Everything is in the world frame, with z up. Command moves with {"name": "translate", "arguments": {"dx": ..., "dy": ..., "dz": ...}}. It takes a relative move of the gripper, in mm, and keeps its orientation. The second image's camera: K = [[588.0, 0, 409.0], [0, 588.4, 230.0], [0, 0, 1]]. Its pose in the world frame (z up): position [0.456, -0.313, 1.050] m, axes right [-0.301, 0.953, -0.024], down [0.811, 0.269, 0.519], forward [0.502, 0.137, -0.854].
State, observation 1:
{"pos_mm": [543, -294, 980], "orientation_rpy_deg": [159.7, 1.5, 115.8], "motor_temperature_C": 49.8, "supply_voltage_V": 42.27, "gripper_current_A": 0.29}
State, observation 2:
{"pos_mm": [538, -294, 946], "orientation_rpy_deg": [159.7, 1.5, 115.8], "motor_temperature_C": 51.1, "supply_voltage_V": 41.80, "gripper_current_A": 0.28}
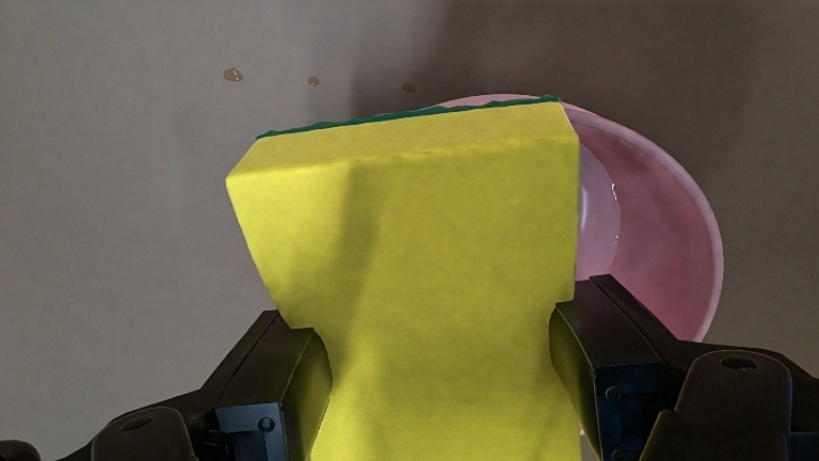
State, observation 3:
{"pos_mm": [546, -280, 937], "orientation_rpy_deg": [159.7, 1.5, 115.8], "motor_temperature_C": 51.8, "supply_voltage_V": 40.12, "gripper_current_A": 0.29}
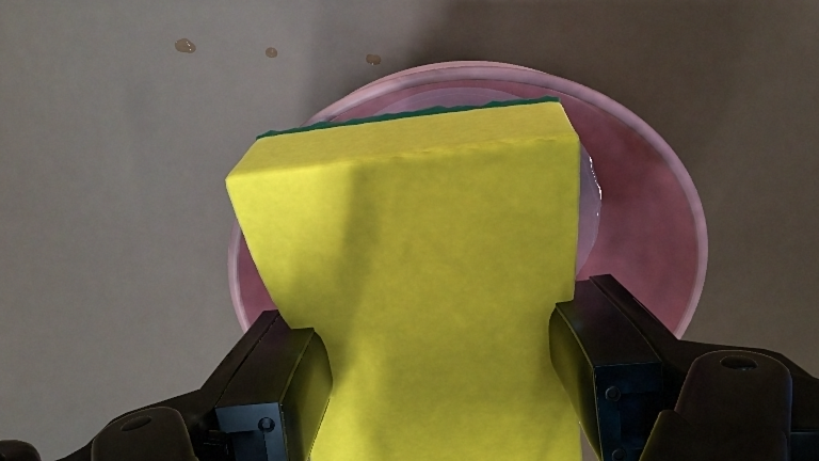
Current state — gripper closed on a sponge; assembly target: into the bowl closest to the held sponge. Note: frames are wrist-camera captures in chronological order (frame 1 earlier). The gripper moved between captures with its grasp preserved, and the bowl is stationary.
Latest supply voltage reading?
40.12 V
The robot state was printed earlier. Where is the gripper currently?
[546, -280, 937]
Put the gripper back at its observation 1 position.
{"name": "translate", "arguments": {"dx": -3, "dy": -14, "dz": 43}}
